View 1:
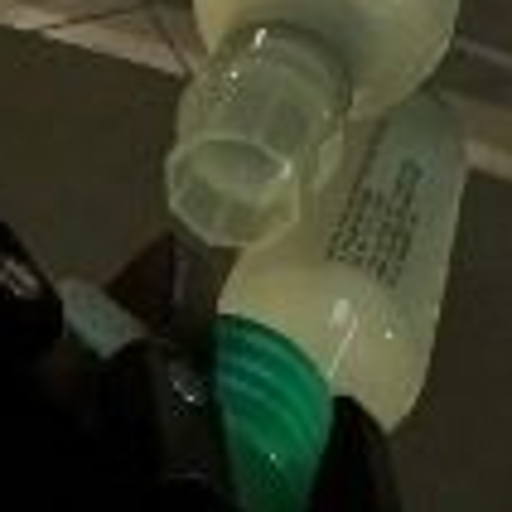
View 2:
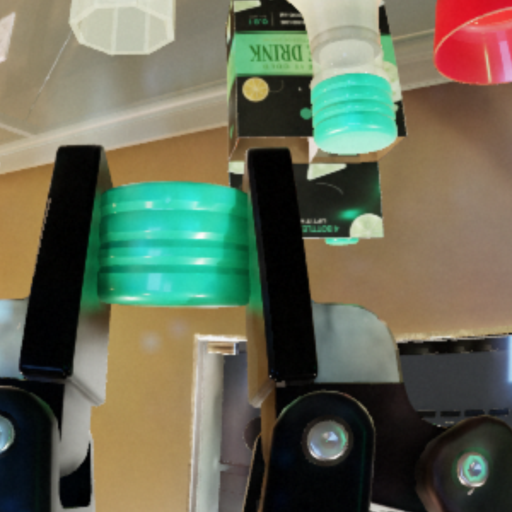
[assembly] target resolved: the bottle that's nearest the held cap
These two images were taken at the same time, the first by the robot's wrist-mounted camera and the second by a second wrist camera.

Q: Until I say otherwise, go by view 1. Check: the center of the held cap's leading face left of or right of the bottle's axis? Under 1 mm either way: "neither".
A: right

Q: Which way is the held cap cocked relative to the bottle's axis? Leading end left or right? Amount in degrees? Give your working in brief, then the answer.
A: Leading end at [229, 391]
10 mm back along its center line: [207, 448]
If it were straight, that would be at [207, 448]
The difference has a component of 0.1 px right
At about 8.67 px/mm, that's 0.1 / 8.67 = 0.0 mm
Its rear end leans asin(0.0 / 10) = 0° that way
Answer: 0°

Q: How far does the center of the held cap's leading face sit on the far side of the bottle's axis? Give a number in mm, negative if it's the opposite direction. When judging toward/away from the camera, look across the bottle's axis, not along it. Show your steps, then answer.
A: View 1: leading end at [229, 391], bottle at [232, 191]
View 2: leading end at [176, 197], bottle at [122, 30]
Let g be the gap along the axis, d the offset away from view 1's camera, and s the offset to the right in view 1
s ≈ 9.5 mm
In view 1 it looks 22.1 mm out along the axis: 0.58 g + 0.81 d - 0.04 s = 22.1
In view 2 it looks 26.4 mm out along the axis: 0.86 g + 0.4 d - 0.31 s = 26.4
Solving: g = 31.8 mm, d = 5.0 mm
Answer: 5.0
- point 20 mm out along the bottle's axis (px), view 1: [193, 276]
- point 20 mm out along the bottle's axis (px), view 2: [116, 130]
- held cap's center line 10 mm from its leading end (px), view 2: [175, 258]
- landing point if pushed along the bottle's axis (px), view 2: [179, 29]
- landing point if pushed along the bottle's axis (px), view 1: [285, 244]

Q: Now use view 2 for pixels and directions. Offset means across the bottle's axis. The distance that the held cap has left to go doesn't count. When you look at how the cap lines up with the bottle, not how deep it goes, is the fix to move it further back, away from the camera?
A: Yes
